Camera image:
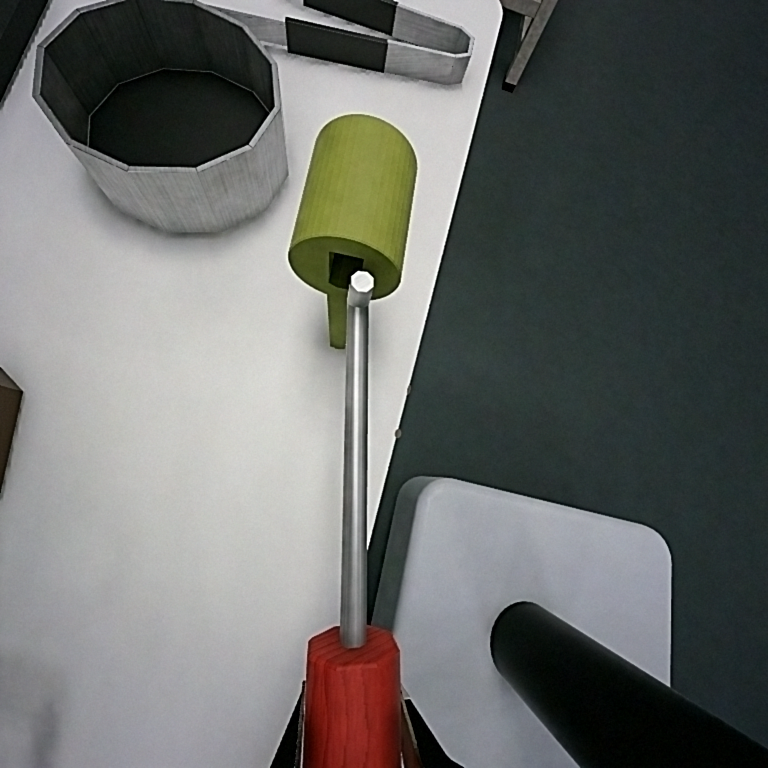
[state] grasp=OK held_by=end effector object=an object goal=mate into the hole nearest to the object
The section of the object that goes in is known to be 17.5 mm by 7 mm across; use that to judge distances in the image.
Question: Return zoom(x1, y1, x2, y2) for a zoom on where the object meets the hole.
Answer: zoom(180, 180, 480, 480)
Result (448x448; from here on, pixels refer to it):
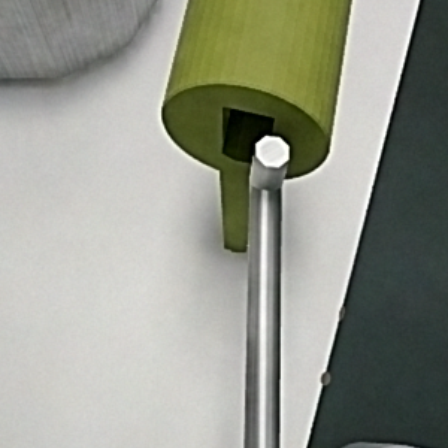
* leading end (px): [268, 157]
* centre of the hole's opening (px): [246, 139]
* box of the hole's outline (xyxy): [221, 106, 273, 164]
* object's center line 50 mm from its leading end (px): [265, 389]
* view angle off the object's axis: 61 degrees
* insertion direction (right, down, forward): [0.14, -0.96, 0.26]
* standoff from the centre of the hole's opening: 6 mm
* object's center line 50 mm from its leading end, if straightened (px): [226, 385]

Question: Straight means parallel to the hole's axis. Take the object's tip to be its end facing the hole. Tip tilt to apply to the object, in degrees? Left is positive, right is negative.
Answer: -9°

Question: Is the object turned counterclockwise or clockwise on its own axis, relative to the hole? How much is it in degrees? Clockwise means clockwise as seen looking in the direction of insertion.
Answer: 0 degrees

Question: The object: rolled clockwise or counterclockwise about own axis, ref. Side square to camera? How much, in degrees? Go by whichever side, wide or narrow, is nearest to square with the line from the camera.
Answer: clockwise, 5 degrees

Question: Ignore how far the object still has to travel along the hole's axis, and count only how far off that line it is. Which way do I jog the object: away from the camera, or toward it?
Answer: away

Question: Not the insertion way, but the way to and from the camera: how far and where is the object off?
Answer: 5 mm too close to the camera
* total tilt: 9 degrees
